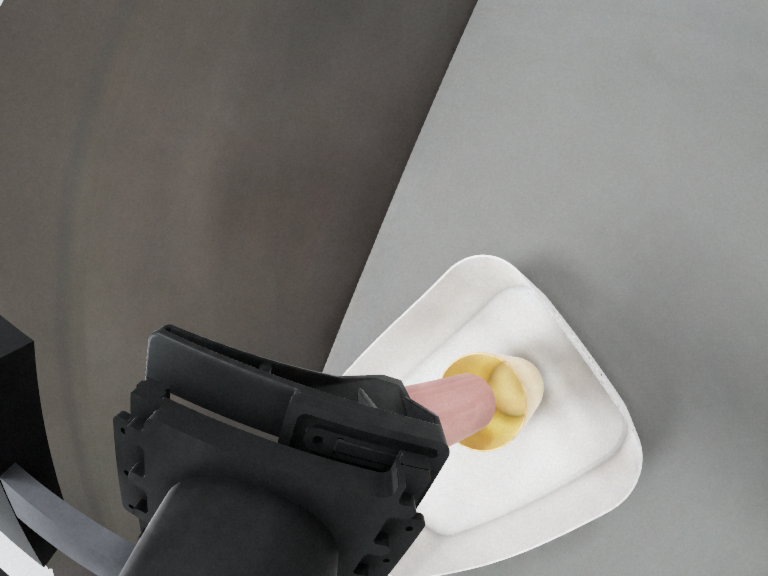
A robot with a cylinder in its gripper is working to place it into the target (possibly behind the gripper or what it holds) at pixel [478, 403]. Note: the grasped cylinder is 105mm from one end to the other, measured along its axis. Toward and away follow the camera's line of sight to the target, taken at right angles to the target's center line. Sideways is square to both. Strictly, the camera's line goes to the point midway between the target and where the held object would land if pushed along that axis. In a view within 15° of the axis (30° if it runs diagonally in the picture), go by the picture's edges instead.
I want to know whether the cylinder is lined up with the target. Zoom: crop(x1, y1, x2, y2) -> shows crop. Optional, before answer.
crop(370, 300, 550, 480)
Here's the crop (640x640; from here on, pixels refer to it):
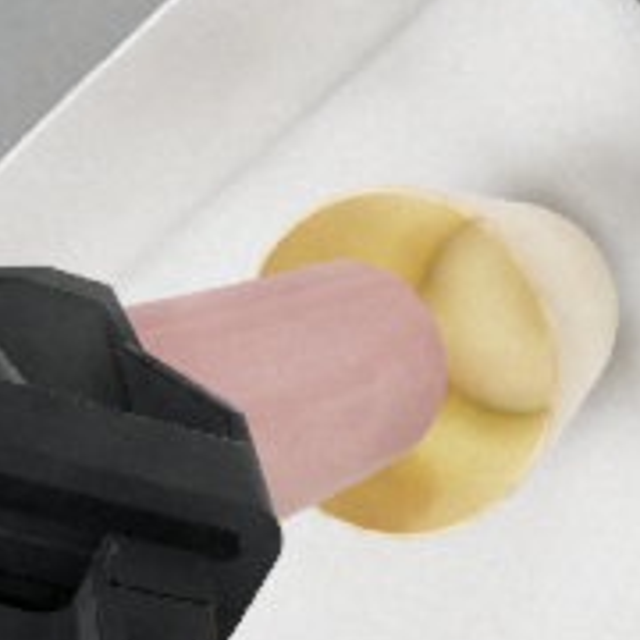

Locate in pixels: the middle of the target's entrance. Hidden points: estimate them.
(385, 367)

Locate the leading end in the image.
(349, 365)

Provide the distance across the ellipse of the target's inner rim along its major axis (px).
343 px

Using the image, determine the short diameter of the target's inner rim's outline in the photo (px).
307 px

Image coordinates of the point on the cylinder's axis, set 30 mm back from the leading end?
(274, 394)

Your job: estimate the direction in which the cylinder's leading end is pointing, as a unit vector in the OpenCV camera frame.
[0.66, 0.09, 0.75]

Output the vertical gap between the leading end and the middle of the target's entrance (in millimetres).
7.2 mm

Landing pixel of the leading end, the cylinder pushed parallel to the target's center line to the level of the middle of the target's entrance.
(365, 359)

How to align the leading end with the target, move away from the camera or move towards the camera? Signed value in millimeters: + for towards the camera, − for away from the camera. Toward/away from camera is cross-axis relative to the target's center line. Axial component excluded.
3.9
